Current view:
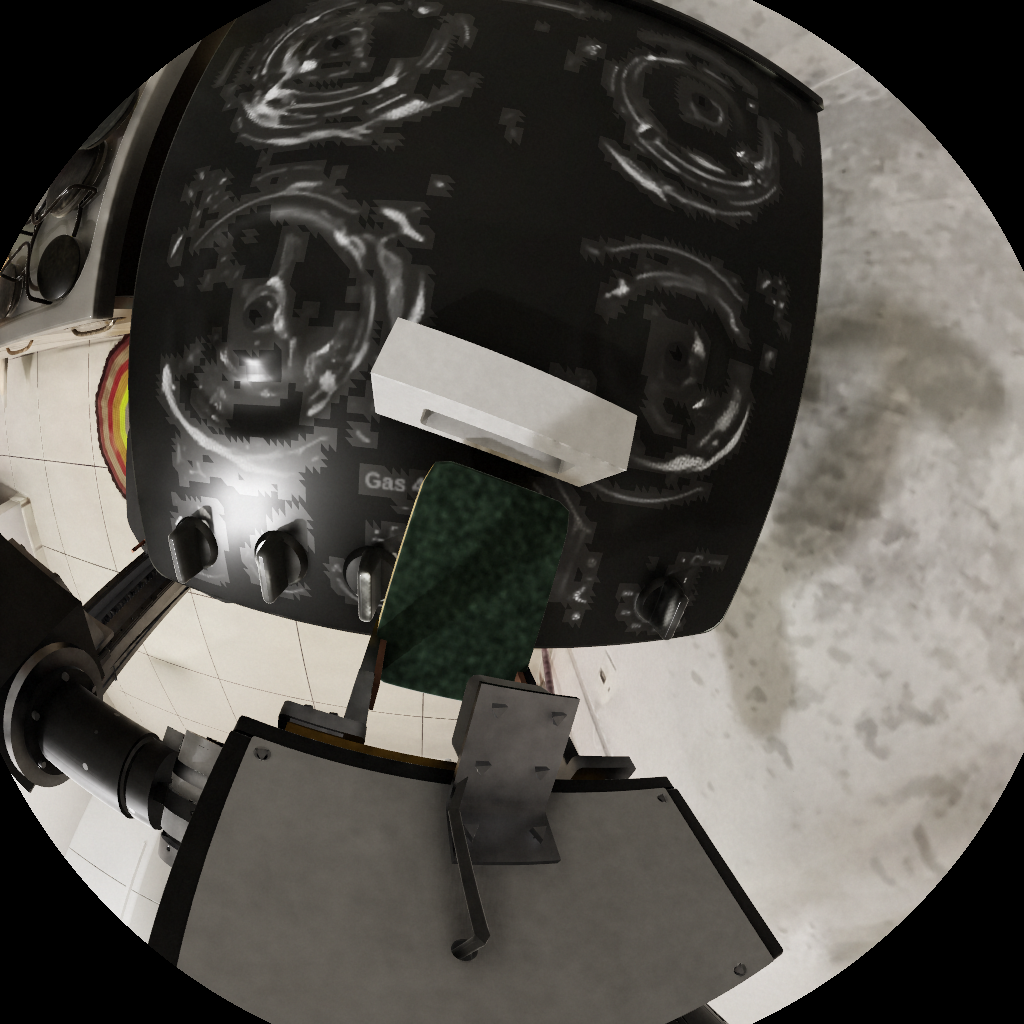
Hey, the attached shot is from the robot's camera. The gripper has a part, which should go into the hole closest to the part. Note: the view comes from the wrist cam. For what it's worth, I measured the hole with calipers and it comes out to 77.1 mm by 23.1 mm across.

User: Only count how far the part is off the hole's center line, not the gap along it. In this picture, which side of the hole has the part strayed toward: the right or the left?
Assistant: It has strayed toward the right.

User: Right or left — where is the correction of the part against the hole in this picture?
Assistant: Left

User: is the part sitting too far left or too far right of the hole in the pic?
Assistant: too far right

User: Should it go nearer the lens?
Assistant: Yes

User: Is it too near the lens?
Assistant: No

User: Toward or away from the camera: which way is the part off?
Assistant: Away from the camera
